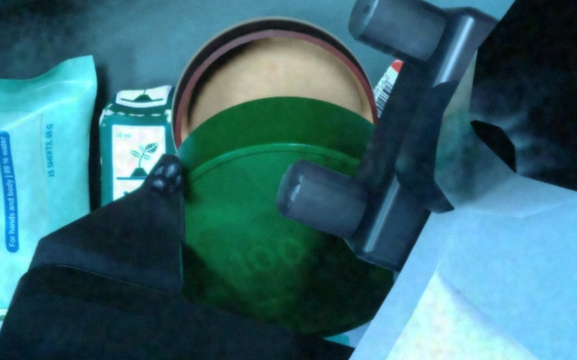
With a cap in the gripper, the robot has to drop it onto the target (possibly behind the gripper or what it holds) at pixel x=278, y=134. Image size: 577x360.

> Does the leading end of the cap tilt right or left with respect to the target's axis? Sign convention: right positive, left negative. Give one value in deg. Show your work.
Leading end at [288, 203]
20 mm back along its center line: [286, 253]
If it were straight, that would be at [293, 225]
The difference has a component of 6.2 px left
At about 4.04 px/mm, that's 6.2 / 4.04 = 1.5 mm
Its rear end leans asin(1.5 / 20) = 4° that way, so its leading end points right
Final answer: 4
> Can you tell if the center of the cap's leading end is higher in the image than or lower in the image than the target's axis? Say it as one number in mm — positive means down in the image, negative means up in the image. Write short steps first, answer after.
Leading end at [288, 203], target at [278, 134]
Gap along the axis ≈ 14.0 mm
Pushed straight on, it lands at [285, 190]
Its miss has a component of 55.9 px down in the image
Scale that way ≈ 3.34 px/mm
Offset = 55.9 / 3.34 = 16.7 mm
Final answer: 16.7
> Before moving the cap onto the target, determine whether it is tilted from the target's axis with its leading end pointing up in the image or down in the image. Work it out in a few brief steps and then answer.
Leading end at [288, 203]
20 mm back along its center line: [286, 253]
If it were straight, that would be at [293, 225]
The difference has a component of 29.4 px down in the image
At about 3.85 px/mm, that's 29.4 / 3.85 = 7.6 mm
Its rear end leans asin(7.6 / 20) = 22° that way, so its leading end points up in the image
Final answer: Up
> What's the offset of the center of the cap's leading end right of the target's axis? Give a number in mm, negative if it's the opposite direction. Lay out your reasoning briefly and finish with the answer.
Leading end at [288, 203], target at [278, 134]
Gap along the axis ≈ 14.0 mm
Pushed straight on, it lands at [285, 190]
Its miss has a component of 7.1 px right
Scale that way ≈ 3.43 px/mm
Offset = 7.1 / 3.43 = 2.1 mm
Final answer: 2.1
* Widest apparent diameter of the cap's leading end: 246 px
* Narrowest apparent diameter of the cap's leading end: 193 px
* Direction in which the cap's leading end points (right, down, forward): [0.02, -0.58, 0.82]
